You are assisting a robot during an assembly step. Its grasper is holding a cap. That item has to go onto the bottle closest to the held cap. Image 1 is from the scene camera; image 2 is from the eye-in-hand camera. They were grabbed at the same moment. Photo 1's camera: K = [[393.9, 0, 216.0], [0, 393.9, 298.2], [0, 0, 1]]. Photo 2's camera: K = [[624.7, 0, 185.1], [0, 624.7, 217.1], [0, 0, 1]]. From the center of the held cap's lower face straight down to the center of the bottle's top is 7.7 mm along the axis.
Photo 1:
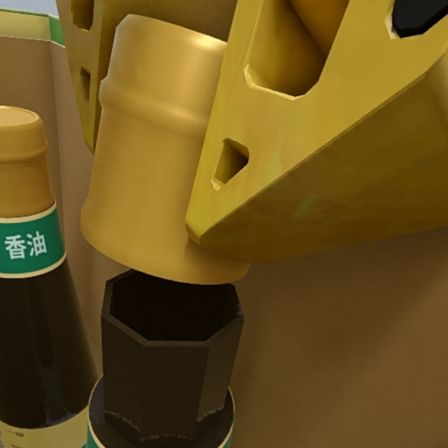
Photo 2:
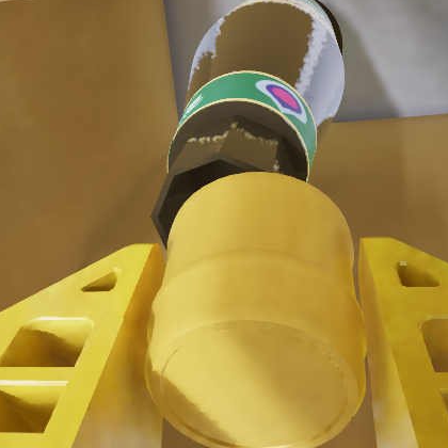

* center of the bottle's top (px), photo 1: (174, 299)
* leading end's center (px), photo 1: (168, 242)
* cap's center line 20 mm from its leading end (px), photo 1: (195, 139)
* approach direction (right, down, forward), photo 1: [-0.13, 0.80, 0.59]
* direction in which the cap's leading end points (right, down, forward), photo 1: [-0.30, 0.85, 0.44]
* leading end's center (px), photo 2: (258, 248)
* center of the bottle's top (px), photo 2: (219, 220)
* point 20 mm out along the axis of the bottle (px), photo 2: (203, 265)
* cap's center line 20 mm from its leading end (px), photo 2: (255, 325)
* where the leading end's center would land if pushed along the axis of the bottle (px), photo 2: (261, 232)
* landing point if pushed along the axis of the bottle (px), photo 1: (165, 274)
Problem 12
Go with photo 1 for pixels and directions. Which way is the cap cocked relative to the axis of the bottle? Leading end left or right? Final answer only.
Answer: left
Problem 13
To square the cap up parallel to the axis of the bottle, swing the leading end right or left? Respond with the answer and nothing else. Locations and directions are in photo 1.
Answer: right
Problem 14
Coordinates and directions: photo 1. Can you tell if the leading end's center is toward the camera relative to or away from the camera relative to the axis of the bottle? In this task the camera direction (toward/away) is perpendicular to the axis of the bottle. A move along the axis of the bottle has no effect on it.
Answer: away
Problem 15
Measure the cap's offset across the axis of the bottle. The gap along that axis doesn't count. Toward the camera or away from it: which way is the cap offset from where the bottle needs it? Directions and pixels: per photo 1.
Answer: Away
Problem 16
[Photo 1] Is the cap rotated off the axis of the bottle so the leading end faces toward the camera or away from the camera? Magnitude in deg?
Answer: 8.5° toward
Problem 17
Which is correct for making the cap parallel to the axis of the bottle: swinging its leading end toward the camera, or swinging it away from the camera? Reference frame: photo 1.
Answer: away
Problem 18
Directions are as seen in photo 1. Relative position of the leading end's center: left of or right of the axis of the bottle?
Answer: left
